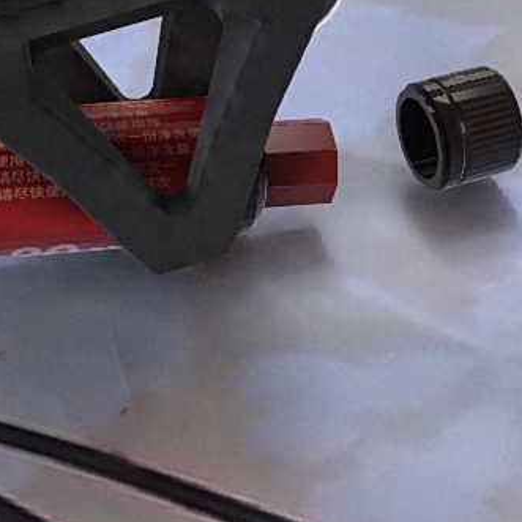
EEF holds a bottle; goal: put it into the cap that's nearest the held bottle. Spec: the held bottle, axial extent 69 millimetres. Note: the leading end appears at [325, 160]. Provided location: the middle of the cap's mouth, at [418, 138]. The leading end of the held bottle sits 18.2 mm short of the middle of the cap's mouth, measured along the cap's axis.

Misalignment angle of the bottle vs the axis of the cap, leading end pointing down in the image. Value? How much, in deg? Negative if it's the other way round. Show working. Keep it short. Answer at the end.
Leading end at [325, 160]
50 mm back along its center line: [45, 180]
If it were straight, that would be at [56, 230]
The difference has a component of 51.2 px up in the image
At about 5.9 px/mm, that's 51.2 / 5.9 = 8.7 mm
Its tail end leans asin(8.7 / 50) = 10° that way, so its leading end points down in the image
=> +10
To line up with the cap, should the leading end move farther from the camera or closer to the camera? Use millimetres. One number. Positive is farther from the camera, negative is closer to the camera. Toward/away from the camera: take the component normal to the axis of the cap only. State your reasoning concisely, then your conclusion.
Leading end at [325, 160], cap at [418, 138]
Gap along the axis ≈ 18.2 mm
Pushed straight in, it lands at [418, 136]
Its miss has a component of 0.2 px closer to the camera
Scale that way ≈ 2.18 px/mm
Offset = 0.2 / 2.18 = 0.1 mm
=> +0.1
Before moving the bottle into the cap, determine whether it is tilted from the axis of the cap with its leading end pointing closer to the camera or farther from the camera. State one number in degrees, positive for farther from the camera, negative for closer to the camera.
-3
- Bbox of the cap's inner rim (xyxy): [399, 97, 438, 179]
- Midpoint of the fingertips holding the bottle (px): [176, 216]
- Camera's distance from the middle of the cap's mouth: 39.6 cm
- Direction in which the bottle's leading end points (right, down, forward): [0.97, -0.06, 0.24]
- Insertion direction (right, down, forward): [0.93, -0.23, 0.30]
